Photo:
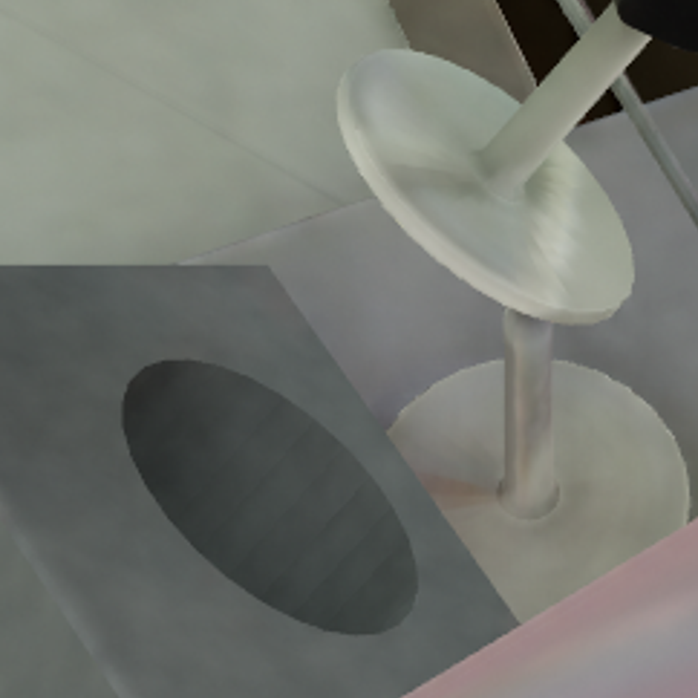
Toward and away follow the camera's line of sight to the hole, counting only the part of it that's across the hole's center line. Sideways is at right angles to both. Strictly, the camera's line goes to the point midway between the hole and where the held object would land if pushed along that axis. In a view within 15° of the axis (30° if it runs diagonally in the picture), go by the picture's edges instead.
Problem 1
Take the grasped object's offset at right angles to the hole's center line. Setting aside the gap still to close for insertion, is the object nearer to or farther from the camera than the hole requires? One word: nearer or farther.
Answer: farther
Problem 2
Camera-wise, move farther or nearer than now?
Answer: Nearer
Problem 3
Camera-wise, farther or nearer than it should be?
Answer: Farther
